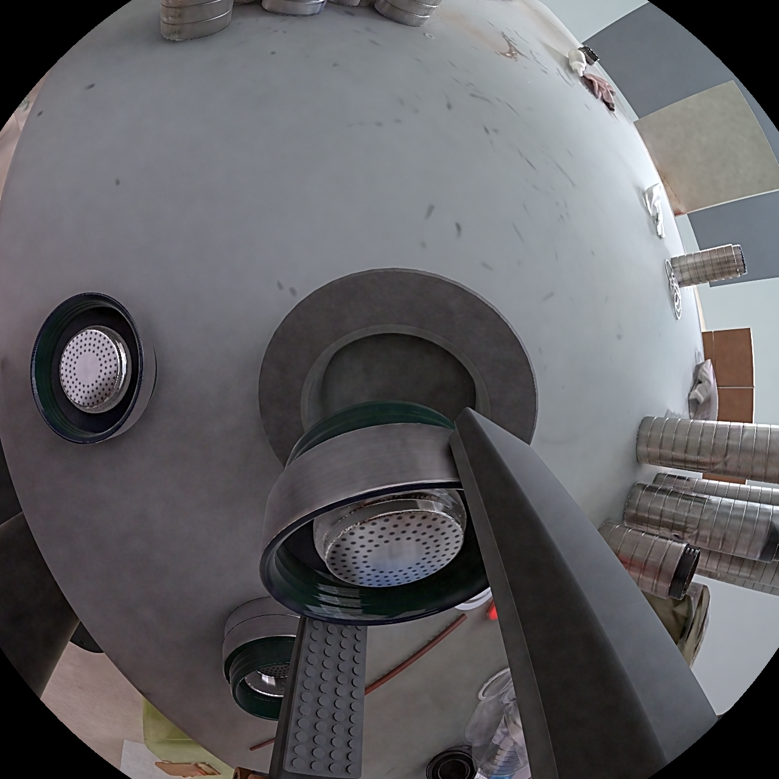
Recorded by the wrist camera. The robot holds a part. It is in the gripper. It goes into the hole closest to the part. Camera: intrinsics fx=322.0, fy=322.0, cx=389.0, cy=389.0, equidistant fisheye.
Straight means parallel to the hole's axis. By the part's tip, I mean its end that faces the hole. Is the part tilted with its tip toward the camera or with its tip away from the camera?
It's tilted 4.2° with its tip toward the camera.

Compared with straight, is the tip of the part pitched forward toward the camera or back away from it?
The tip is pitched forward toward the camera.

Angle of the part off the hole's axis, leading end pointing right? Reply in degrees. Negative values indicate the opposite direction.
-16.9

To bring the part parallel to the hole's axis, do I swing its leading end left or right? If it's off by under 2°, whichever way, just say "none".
right

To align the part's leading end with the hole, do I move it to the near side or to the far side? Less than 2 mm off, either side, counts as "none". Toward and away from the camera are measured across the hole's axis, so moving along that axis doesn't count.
near side

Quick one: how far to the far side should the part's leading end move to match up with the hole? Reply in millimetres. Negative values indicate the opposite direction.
-14
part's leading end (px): (379, 478)
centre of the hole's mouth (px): (393, 421)
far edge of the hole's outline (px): (378, 489)
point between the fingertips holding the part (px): (398, 517)
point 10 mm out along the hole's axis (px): (390, 436)
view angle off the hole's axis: 27.7°
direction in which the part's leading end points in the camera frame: [-0.17, -0.47, 0.87]
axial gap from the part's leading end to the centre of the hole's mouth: 15 mm
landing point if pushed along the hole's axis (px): (384, 454)
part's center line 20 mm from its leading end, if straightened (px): (369, 521)
